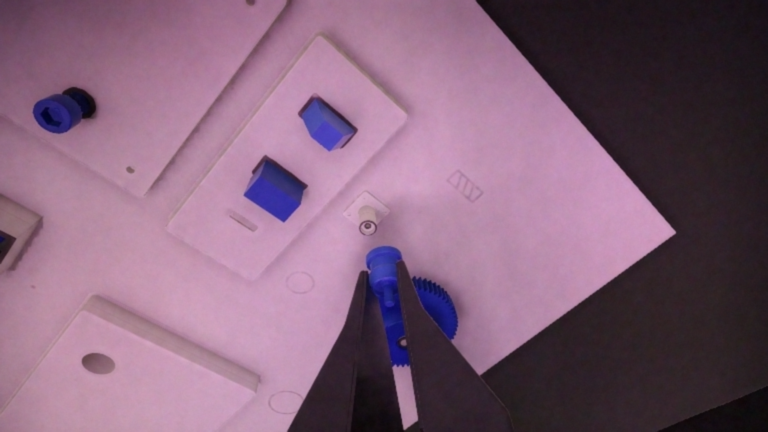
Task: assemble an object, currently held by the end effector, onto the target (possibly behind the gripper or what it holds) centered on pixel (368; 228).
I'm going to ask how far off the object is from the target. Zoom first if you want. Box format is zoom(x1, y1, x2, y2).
zoom(300, 160, 470, 330)
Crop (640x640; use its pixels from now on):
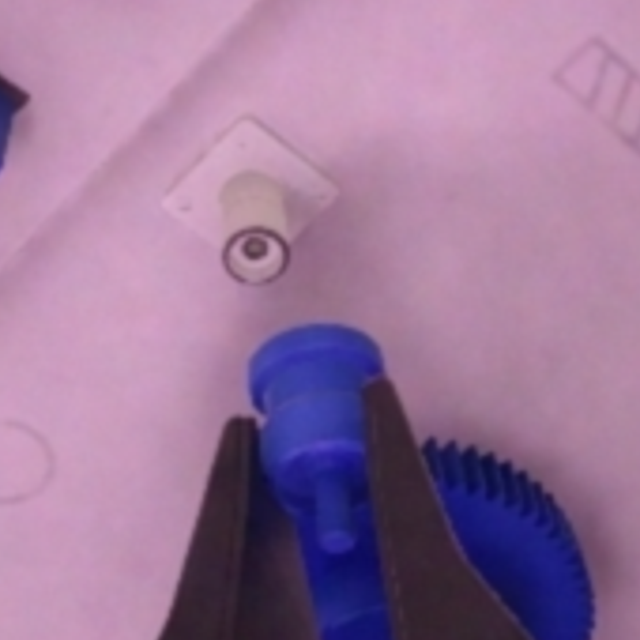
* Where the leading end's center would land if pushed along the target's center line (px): x=295, y=216

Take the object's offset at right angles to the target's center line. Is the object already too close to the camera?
Yes

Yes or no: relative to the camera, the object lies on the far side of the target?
No
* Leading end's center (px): x=314, y=363
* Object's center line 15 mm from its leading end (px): x=330, y=481
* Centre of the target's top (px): x=256, y=257

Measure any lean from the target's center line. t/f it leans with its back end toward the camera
false

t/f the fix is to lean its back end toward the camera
true

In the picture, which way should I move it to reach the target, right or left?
left

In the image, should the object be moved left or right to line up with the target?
Left
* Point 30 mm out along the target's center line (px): x=268, y=402
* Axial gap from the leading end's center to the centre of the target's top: 31.2 mm
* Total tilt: 17°
